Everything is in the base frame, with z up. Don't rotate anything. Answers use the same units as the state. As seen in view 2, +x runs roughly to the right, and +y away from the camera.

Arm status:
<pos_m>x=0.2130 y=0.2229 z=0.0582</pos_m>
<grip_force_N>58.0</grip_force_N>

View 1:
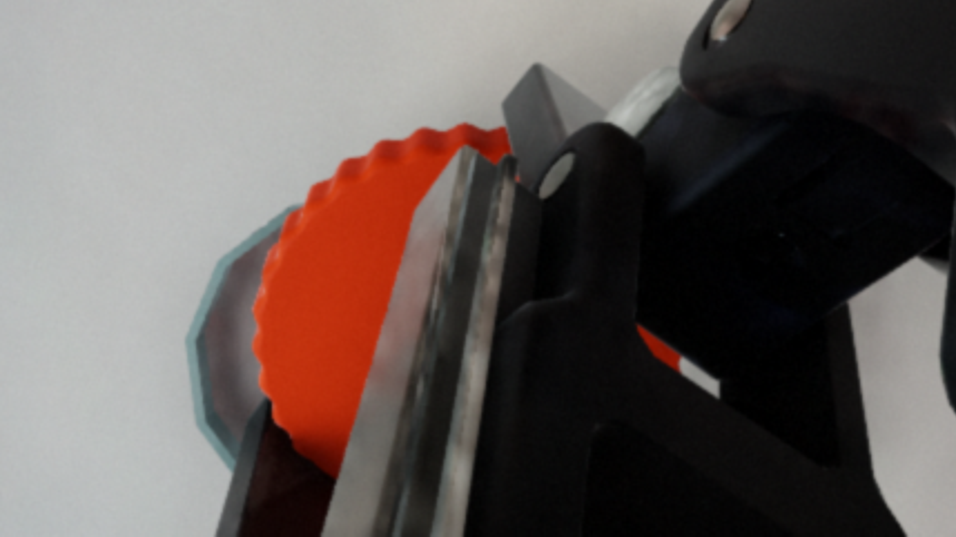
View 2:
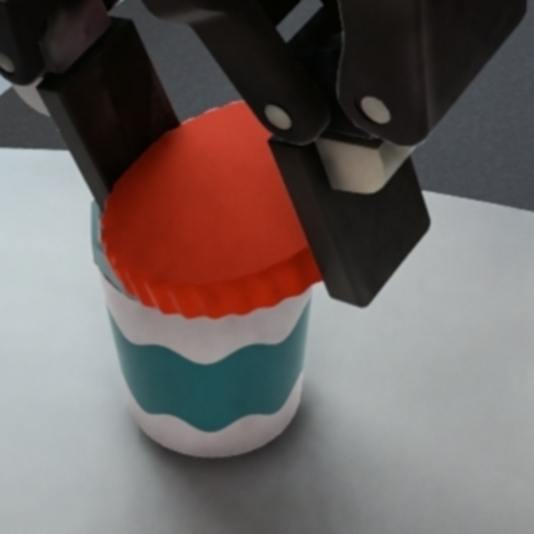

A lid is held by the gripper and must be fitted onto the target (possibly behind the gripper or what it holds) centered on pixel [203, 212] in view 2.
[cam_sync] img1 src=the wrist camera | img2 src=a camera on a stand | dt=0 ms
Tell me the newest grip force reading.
58.0 N
